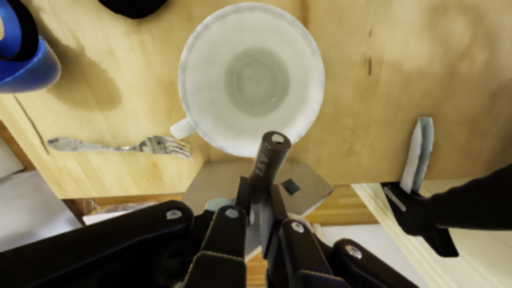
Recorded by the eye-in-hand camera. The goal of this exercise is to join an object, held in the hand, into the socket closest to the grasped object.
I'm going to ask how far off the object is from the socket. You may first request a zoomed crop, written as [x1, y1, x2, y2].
[170, 120, 310, 260]
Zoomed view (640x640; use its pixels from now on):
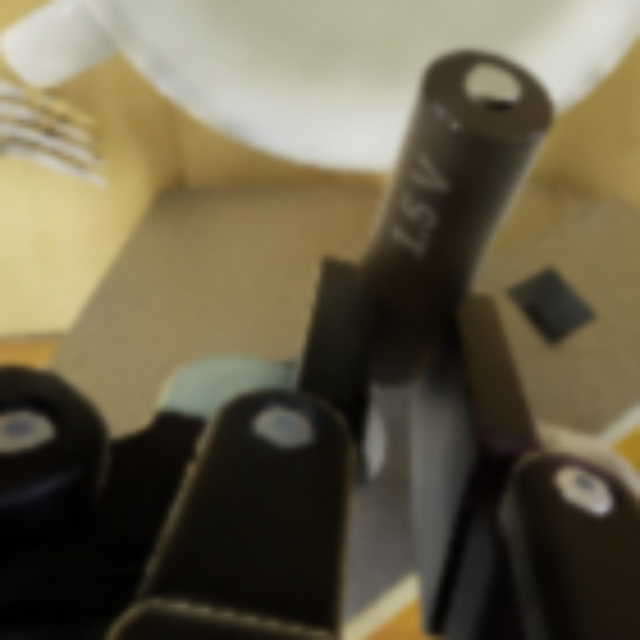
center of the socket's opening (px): (325, 436)
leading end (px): (385, 345)
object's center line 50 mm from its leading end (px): (491, 88)
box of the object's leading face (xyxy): [337, 303, 433, 392]
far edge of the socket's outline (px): (344, 383)
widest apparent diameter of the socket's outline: 121 px
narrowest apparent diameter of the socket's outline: 118 px
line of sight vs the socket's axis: 25°
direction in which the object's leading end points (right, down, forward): [-0.22, 0.72, 0.65]
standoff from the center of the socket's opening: 18.4 mm
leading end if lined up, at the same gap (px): (344, 376)
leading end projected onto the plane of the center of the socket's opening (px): (363, 405)
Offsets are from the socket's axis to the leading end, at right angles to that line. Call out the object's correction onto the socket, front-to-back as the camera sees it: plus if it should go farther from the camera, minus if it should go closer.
-6.8 mm
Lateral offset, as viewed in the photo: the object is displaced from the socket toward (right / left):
Right
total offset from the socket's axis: 8.0 mm
